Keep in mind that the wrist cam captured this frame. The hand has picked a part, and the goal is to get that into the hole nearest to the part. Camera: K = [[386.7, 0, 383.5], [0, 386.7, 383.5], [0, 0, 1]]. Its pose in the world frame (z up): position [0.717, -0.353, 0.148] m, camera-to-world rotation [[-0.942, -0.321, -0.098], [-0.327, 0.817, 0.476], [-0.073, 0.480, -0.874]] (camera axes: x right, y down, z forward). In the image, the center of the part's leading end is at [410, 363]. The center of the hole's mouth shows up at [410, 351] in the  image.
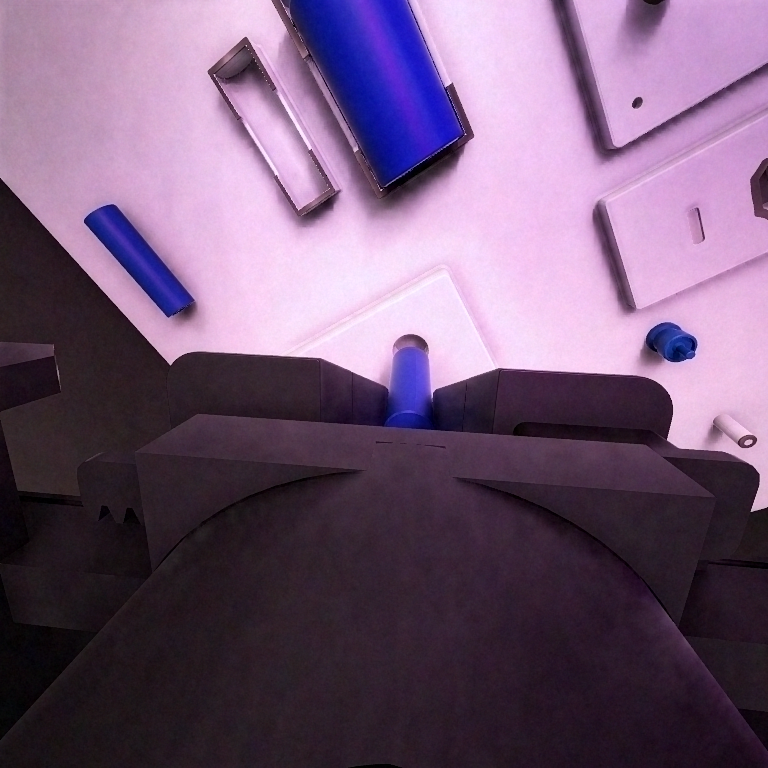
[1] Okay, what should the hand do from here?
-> Move the part 1.9 mm away from the camera. Then slide it straight in.
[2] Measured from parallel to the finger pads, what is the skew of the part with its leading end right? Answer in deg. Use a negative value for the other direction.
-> -1
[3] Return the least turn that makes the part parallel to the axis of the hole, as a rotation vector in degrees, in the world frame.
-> [1, 0, 0]
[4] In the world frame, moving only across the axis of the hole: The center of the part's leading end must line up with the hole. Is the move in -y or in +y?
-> +y
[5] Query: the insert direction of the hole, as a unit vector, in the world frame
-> [0.00, 0.00, -1.00]
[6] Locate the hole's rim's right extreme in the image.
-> [428, 351]
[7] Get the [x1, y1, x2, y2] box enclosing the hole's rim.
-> [392, 334, 428, 367]
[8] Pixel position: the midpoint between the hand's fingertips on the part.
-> [413, 401]
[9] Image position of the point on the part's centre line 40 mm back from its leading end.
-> [408, 416]
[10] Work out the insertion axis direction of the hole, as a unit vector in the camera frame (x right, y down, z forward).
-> [0.07, -0.48, 0.87]
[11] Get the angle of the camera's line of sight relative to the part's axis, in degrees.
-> 26 degrees
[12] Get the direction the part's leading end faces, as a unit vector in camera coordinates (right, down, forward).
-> [0.07, -0.49, 0.87]
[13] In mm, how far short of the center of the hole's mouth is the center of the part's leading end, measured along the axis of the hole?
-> 16.9 mm
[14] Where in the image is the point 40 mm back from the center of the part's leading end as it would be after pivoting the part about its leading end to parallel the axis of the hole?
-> [409, 414]
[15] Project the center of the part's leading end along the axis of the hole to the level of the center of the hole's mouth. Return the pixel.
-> [411, 347]
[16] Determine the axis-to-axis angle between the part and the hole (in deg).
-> 1 degree
